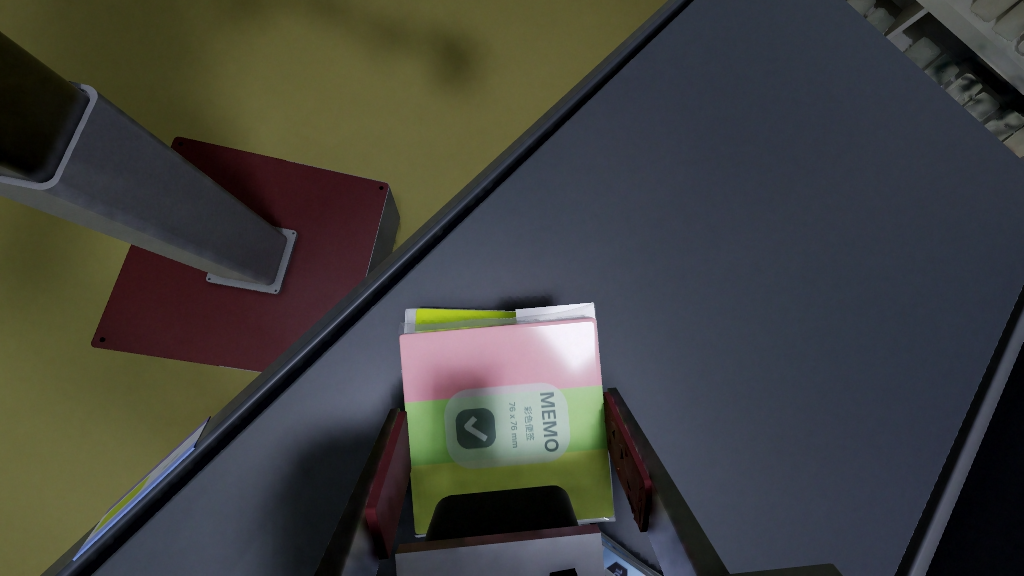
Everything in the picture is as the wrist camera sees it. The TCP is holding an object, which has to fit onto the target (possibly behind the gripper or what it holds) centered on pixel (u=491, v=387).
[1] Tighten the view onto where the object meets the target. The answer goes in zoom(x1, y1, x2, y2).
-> zoom(290, 166, 700, 576)
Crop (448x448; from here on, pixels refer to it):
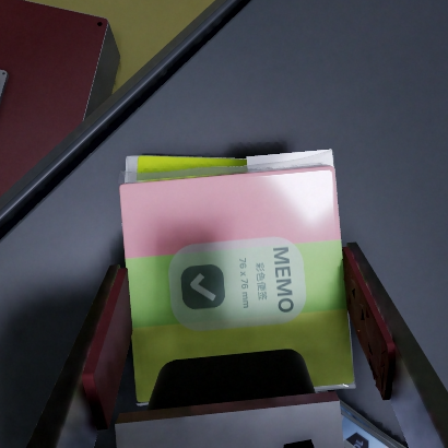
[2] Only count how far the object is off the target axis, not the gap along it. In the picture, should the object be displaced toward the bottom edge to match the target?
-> No
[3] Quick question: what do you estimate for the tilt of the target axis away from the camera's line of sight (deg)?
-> 7 degrees
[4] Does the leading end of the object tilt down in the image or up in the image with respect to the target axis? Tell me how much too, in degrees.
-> Up, 10 degrees
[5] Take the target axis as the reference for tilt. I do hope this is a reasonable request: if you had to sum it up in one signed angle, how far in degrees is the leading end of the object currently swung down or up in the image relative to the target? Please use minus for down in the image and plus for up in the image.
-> +10°
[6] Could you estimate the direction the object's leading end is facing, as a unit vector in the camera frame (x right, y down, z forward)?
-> [0.00, 0.02, 1.00]
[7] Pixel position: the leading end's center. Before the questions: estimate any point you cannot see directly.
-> [238, 276]
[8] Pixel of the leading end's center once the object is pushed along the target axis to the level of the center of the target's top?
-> [228, 266]
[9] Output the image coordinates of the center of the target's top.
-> [219, 242]
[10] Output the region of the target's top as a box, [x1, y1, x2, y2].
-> [124, 154, 305, 338]
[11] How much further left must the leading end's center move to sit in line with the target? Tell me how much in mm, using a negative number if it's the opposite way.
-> 3.9
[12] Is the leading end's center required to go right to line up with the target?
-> No
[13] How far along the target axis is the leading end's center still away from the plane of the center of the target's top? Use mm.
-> Can't tell exactly from nearly end-on: about 18 to 38 mm. A look from the side would help.
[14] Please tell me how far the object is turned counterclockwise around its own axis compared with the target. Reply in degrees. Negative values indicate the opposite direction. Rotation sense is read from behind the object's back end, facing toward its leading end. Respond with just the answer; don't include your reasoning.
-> 6
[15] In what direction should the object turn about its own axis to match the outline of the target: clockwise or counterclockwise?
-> Clockwise
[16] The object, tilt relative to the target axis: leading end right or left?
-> Right
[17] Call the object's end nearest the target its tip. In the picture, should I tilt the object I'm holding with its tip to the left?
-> Yes
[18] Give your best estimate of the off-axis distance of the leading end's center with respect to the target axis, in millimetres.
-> 11.2 mm
